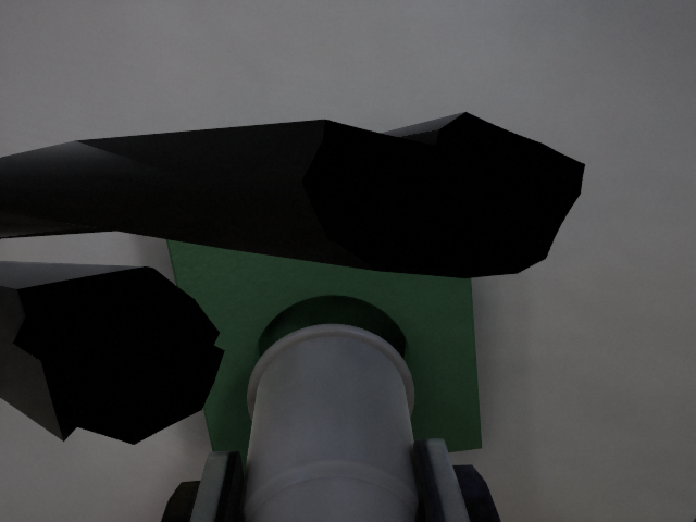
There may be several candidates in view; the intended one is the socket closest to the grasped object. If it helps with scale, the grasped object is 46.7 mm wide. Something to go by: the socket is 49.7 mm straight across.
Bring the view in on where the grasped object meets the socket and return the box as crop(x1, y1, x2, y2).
crop(160, 192, 490, 522)
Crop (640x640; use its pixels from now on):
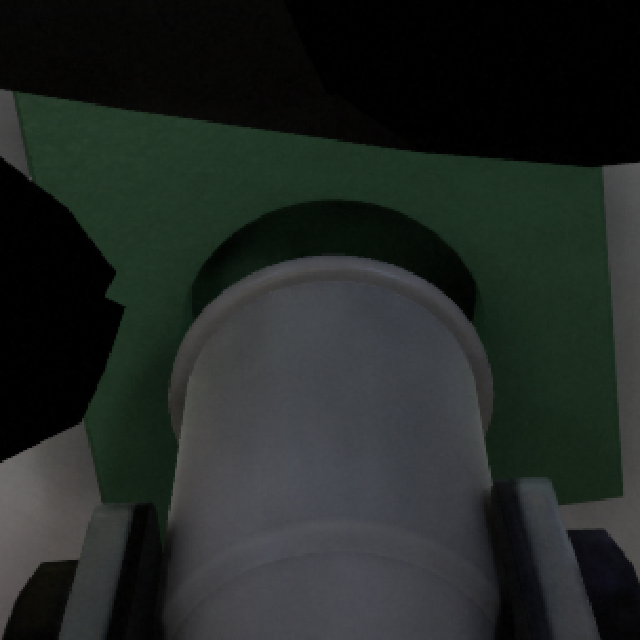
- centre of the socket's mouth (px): [334, 346]
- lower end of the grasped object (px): [331, 391]
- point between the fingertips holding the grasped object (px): [333, 541]
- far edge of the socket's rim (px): [335, 482]
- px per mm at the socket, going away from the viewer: 5.7
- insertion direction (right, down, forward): [-0.03, -0.28, 0.96]
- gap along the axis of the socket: 15.3 mm
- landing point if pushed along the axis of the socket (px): [331, 343]
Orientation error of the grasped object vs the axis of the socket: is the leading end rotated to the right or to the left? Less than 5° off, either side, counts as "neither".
neither
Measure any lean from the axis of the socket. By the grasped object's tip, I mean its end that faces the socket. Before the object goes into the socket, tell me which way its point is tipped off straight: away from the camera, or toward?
Toward
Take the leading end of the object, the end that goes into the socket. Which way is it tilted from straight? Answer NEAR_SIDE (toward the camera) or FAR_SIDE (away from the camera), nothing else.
NEAR_SIDE
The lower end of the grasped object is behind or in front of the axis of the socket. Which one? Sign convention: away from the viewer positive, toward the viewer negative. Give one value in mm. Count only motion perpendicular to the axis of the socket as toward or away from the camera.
-0.5
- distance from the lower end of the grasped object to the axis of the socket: 0.7 mm
